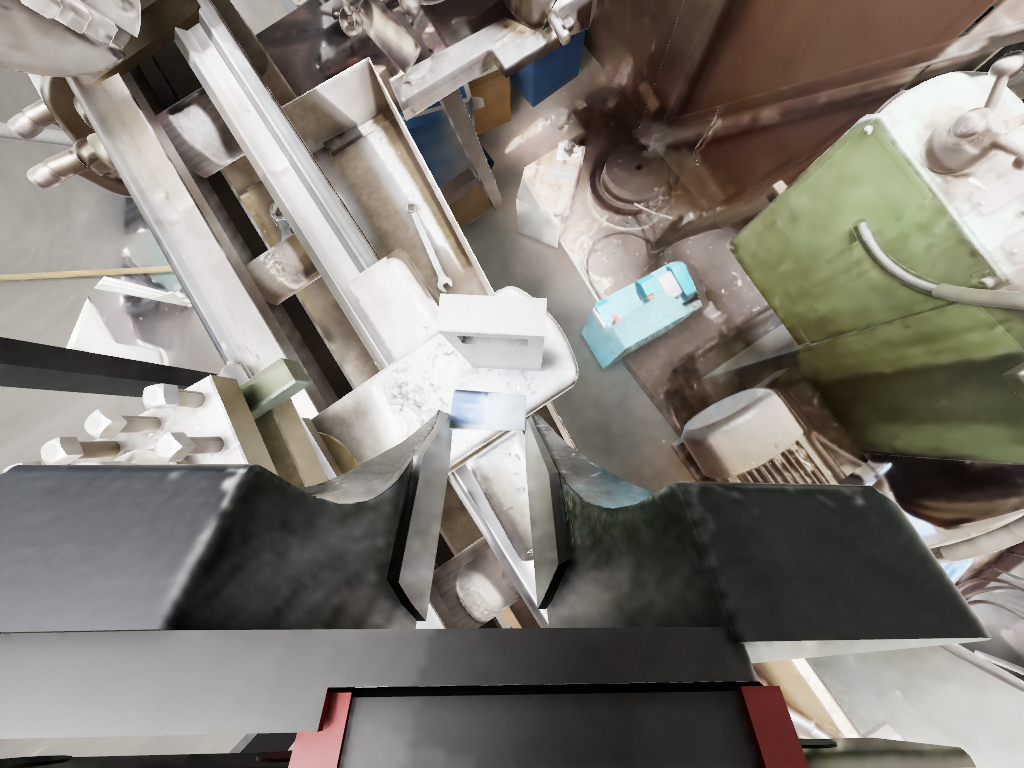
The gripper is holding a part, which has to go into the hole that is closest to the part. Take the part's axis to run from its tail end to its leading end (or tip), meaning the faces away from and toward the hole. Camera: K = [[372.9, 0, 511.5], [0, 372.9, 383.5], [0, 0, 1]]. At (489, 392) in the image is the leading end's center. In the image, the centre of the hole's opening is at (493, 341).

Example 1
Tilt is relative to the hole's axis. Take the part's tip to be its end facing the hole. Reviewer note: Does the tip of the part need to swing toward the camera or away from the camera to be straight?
The tip needs to swing 2° away from the camera.
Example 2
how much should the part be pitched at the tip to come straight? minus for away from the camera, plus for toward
-2°
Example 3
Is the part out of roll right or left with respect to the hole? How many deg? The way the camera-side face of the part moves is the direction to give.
7° right
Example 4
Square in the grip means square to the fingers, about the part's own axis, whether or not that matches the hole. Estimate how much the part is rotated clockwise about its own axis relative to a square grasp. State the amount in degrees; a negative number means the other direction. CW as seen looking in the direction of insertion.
1
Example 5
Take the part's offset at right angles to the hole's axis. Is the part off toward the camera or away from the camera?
toward the camera
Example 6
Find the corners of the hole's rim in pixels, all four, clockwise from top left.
(456, 335), (528, 339), (528, 347), (462, 343)
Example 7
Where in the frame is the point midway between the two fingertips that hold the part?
(487, 411)
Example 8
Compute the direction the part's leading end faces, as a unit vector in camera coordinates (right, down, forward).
[0.07, -0.99, 0.09]
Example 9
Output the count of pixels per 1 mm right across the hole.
2.3
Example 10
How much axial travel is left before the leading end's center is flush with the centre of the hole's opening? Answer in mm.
24 mm
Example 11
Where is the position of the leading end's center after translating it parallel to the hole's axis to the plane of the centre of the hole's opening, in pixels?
(494, 335)
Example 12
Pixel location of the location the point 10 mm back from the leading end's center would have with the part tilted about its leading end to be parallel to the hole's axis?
(487, 417)
